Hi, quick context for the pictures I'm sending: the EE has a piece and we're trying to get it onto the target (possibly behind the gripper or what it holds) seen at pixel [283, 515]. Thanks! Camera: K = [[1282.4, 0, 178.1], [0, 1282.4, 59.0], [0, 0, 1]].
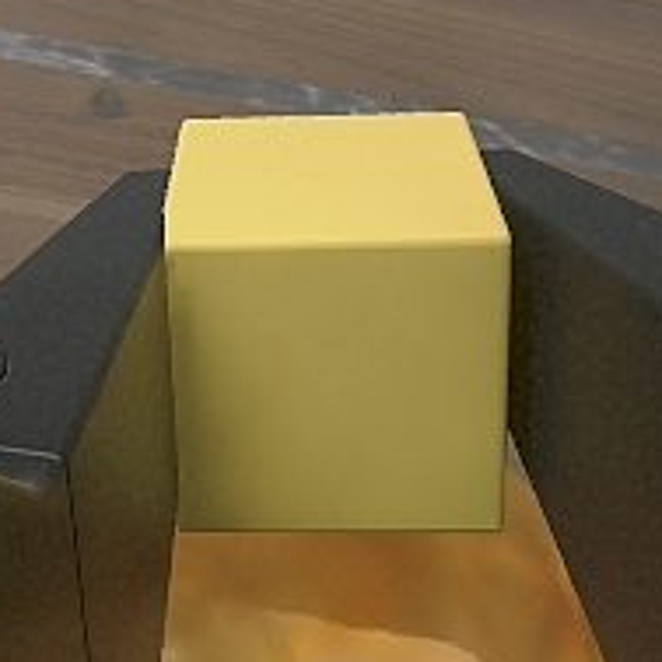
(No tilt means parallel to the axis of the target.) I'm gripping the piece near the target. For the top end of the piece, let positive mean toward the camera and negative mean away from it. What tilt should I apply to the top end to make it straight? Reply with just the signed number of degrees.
7
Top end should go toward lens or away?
toward
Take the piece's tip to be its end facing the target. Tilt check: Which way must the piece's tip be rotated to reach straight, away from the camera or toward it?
The tip must be rotated 7° away from the camera.
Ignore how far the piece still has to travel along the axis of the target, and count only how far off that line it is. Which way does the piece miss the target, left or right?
right
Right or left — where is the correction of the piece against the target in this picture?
Left
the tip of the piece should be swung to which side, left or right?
left
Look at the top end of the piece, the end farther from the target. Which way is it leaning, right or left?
Left
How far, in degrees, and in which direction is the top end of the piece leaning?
13° to the left
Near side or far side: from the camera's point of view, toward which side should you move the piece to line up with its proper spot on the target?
Near side
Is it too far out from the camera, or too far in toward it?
Too far out from the camera, 3.1 mm.
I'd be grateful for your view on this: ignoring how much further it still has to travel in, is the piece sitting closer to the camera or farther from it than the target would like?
farther
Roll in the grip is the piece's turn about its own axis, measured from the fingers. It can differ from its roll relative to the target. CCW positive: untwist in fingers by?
+5°
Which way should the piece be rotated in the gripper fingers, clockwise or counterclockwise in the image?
Counterclockwise
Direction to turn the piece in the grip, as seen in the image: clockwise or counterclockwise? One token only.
counterclockwise
